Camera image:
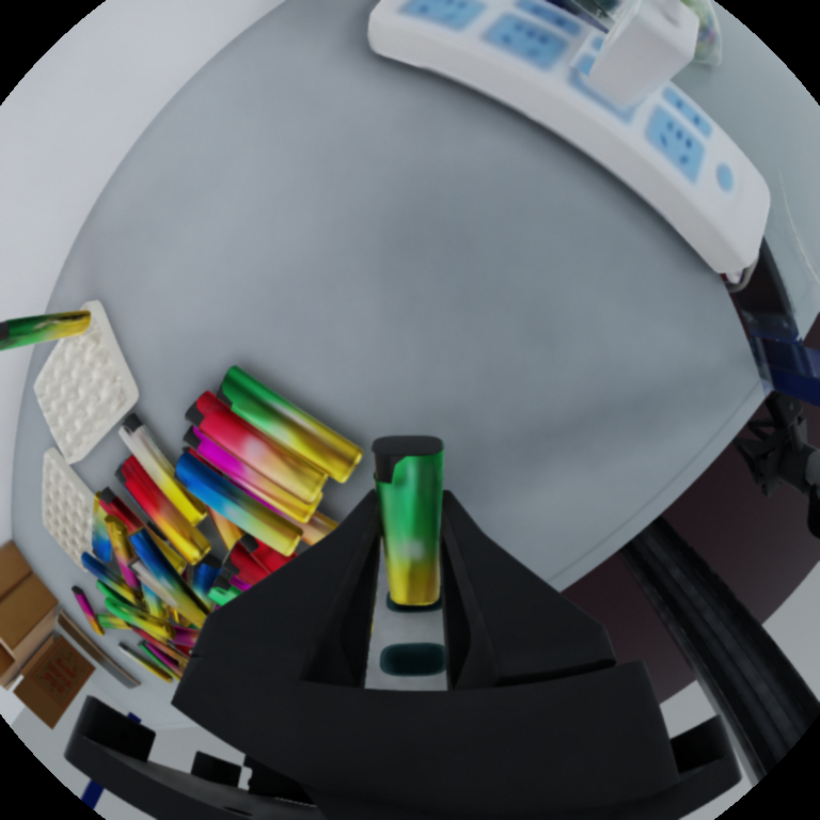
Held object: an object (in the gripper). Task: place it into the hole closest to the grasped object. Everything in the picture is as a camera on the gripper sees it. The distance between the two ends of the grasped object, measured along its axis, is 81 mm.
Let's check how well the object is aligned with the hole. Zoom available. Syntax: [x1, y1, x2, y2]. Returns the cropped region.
[320, 430, 510, 620]
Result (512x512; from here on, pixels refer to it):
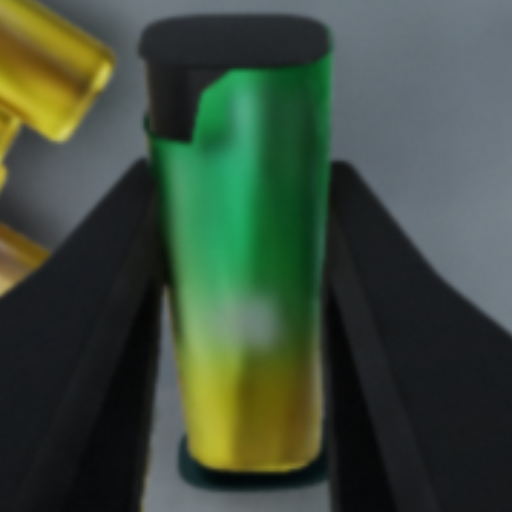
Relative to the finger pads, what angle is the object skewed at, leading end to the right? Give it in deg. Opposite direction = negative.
+3
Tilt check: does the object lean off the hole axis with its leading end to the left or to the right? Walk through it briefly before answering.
Leading end at [254, 448]
50 mm back along its center line: [243, 240]
If it were straight, that would be at [207, 239]
The difference has a component of 34.8 px to the right
At about 8.0 px/mm, that's 34.8 / 8.0 = 4.4 mm
Its rear end leans asin(4.4 / 50) = 5° that way, so its leading end points to the left
Answer: Left
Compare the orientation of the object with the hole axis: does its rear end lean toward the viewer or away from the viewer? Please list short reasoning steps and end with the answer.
Leading end at [254, 448]
50 mm back along its center line: [243, 240]
If it were straight, that would be at [207, 239]
The difference has a component of 7.5 px toward the viewer
At about 5.54 px/mm, that's 7.5 / 5.54 = 1.4 mm
Its rear end leans asin(1.4 / 50) = 2° that way, so its leading end points away from the viewer
Answer: Toward
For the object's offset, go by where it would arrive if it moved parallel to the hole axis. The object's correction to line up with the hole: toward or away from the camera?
Away
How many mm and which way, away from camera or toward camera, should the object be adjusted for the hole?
4.2 mm away from the camera.
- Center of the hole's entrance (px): [259, 452]
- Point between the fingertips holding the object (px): [243, 197]
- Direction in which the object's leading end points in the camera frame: [0.04, 0.88, 0.47]
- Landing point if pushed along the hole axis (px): [260, 473]
